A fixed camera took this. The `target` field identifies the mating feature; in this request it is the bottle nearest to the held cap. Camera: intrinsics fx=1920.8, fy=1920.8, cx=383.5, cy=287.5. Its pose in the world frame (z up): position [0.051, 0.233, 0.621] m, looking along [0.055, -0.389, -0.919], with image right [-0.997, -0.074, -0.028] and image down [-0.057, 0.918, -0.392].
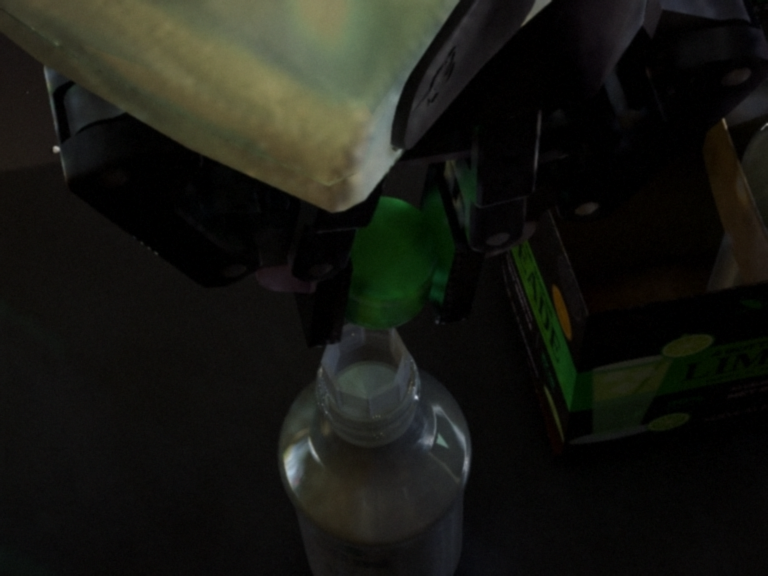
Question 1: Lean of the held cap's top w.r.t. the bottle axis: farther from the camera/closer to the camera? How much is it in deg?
farther, 1°

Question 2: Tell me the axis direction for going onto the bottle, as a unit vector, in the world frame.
[0.00, 0.00, -1.00]

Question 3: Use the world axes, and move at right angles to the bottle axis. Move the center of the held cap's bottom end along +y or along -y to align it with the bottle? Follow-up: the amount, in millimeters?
+y, 13.9 mm

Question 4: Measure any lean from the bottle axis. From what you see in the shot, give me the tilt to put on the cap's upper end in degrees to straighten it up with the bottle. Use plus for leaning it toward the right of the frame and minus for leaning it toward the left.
-7°

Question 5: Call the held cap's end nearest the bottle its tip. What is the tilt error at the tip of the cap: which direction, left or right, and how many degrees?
Left, 7°

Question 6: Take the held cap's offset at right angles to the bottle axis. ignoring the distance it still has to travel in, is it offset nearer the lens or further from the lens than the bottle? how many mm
further from the lens, 13.5 mm

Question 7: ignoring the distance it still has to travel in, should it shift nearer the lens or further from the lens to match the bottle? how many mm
nearer the lens, 13.5 mm

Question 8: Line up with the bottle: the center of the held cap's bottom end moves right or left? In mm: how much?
left, 3.9 mm

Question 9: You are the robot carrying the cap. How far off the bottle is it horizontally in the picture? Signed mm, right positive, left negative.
+3.9 mm

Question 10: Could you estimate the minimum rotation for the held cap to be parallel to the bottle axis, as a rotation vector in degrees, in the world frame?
[-3, 7, 0]

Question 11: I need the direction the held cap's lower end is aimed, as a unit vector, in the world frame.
[0.12, 0.05, -0.99]

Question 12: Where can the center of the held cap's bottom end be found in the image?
[375, 279]

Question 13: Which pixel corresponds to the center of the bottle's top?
[365, 358]

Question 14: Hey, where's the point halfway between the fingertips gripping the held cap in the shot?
[375, 296]

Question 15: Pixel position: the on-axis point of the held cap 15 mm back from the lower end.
[381, 250]

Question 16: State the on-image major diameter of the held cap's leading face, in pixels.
111 px

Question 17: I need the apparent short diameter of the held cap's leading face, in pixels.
99 px

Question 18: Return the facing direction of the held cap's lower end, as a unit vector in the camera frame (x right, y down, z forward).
[-0.10, 0.42, 0.90]

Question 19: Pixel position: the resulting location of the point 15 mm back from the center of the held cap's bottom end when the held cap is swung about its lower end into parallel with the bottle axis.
[373, 252]

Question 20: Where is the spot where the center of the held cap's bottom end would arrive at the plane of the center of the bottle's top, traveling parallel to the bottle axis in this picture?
[377, 302]
